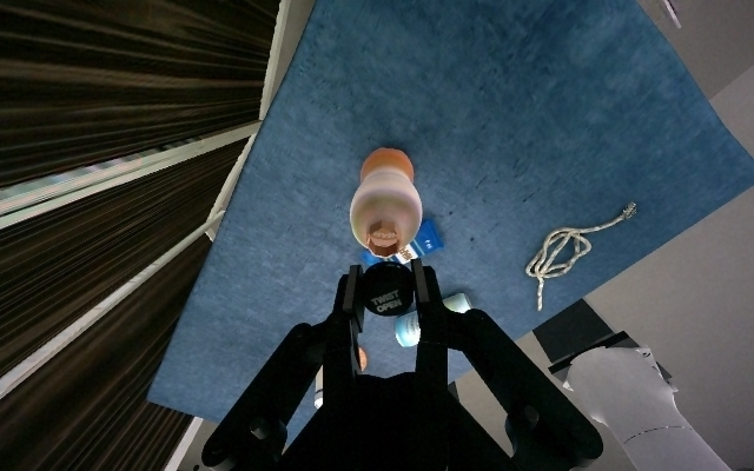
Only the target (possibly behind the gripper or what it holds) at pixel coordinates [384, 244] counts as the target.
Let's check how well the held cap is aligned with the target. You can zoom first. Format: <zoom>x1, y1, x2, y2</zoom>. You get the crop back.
<zoom>310, 190, 440, 320</zoom>
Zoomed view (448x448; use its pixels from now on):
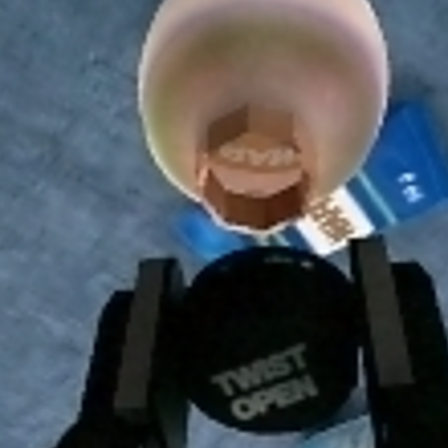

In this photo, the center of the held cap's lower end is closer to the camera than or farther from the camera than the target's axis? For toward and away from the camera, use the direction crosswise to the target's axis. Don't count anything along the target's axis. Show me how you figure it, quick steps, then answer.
Leading end at [270, 311], target at [256, 186]
Gap along the axis ≈ 35.1 mm
Pushed straight on, it lands at [268, 208]
Its miss has a component of 21.7 px farther from the camera
Scale that way ≈ 3.78 px/mm
Offset = 21.7 / 3.78 = 5.7 mm
Answer: Farther
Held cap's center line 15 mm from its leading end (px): [271, 372]
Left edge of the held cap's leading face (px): [183, 311]
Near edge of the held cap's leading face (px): [270, 244]
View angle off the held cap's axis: 44 deg
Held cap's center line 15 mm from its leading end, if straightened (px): [271, 368]
